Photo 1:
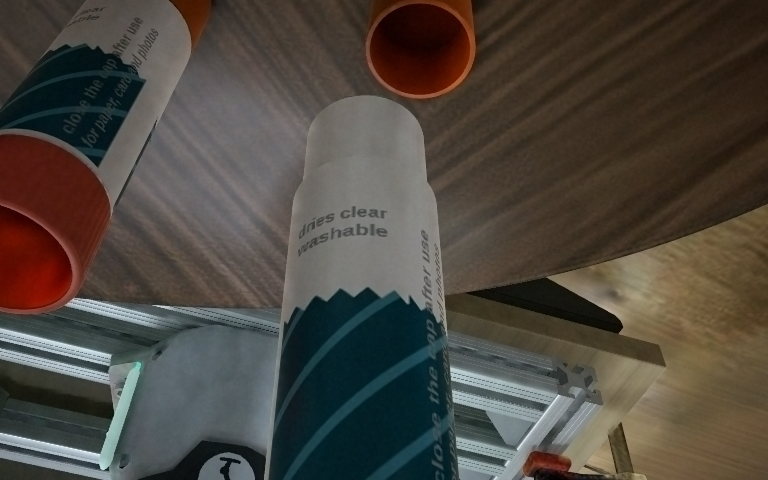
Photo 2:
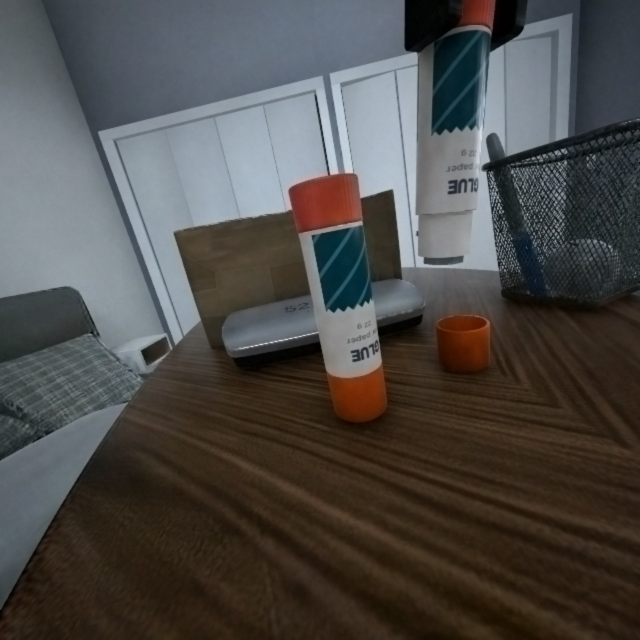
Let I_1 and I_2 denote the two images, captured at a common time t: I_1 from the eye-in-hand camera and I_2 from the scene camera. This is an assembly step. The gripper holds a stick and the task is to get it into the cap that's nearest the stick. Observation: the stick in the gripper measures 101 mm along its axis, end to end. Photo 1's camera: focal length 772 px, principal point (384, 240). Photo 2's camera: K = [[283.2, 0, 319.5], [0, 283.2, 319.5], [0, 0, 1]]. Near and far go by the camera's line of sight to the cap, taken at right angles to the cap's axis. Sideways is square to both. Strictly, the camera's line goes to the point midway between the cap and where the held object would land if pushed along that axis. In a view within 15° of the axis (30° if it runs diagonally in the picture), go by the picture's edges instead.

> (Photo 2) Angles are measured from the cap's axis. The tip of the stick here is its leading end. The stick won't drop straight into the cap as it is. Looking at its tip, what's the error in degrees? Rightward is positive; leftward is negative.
-5.7°
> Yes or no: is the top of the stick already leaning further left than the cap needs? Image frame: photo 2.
no
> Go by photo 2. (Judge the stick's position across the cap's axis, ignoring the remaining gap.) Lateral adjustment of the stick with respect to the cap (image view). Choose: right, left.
Right
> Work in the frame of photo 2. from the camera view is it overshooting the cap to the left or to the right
to the left
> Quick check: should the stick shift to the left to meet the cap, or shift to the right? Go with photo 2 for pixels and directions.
It should shift to the right.
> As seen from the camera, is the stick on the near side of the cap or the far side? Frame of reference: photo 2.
near
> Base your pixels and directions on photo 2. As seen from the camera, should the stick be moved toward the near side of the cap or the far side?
far
